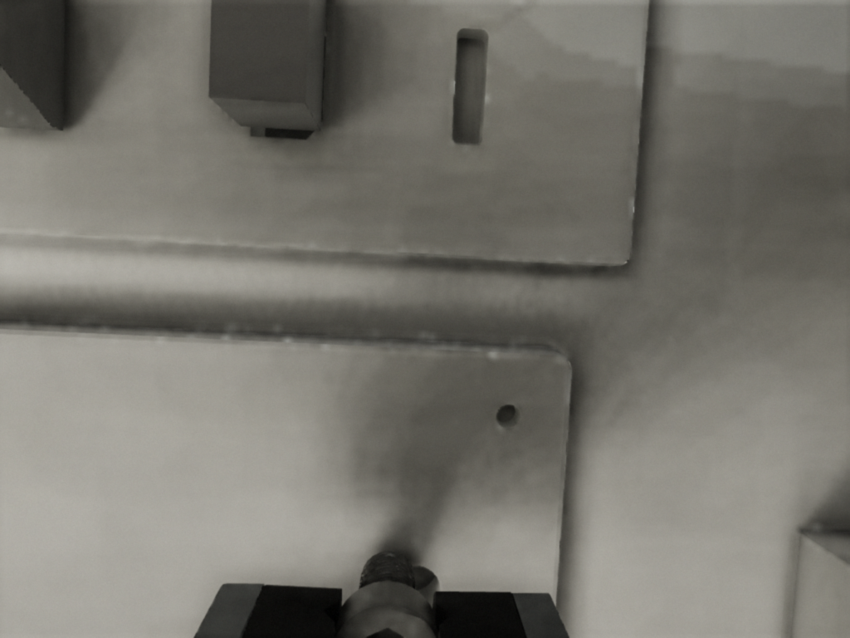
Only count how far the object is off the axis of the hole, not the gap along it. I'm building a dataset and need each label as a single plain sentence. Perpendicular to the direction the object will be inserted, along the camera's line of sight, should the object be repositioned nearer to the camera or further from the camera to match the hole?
It should be repositioned further from the camera.
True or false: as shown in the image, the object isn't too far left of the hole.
False
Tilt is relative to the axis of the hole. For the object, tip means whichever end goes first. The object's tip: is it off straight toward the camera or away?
Away, by 7°.
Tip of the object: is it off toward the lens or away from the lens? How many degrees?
Away from the lens, 7°
